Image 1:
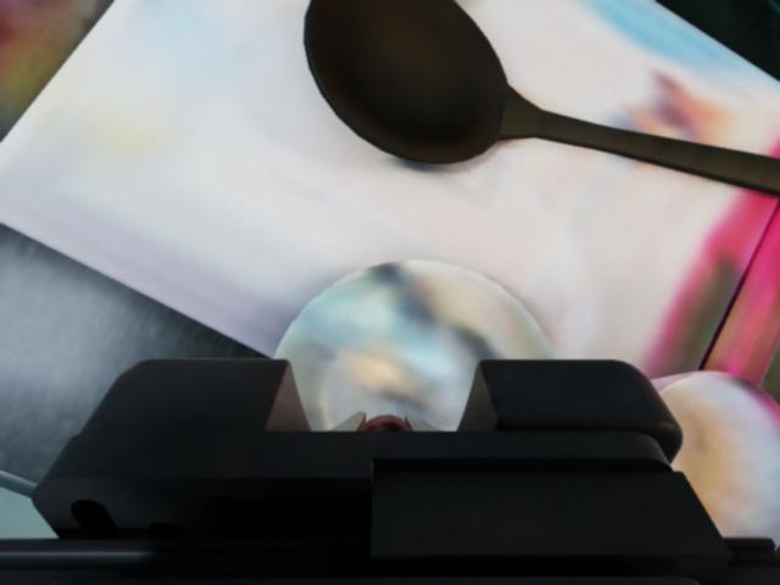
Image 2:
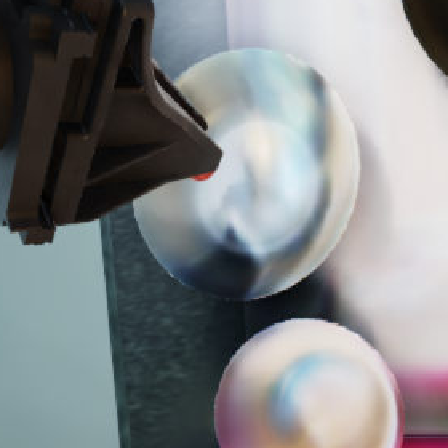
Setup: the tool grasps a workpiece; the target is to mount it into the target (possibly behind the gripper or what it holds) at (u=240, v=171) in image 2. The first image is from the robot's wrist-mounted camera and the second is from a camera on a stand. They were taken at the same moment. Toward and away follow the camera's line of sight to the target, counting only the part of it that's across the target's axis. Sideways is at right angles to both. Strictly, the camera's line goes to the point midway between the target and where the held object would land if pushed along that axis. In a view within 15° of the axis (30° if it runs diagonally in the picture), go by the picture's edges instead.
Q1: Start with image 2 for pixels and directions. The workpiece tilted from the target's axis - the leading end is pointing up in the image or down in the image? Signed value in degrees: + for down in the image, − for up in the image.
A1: -4

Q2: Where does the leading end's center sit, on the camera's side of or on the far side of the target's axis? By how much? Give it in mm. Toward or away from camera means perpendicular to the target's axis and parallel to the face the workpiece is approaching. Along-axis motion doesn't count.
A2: far side, 18.7 mm
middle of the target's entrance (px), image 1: (422, 405)
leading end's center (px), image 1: (384, 441)
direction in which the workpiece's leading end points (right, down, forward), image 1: [-0.14, -0.03, 0.99]
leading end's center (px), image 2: (201, 159)
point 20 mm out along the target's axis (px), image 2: (222, 160)
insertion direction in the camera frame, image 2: [0.30, 0.10, 0.95]
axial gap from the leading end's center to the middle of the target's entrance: 3.1 mm
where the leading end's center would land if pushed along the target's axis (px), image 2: (204, 161)
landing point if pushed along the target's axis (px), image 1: (383, 439)
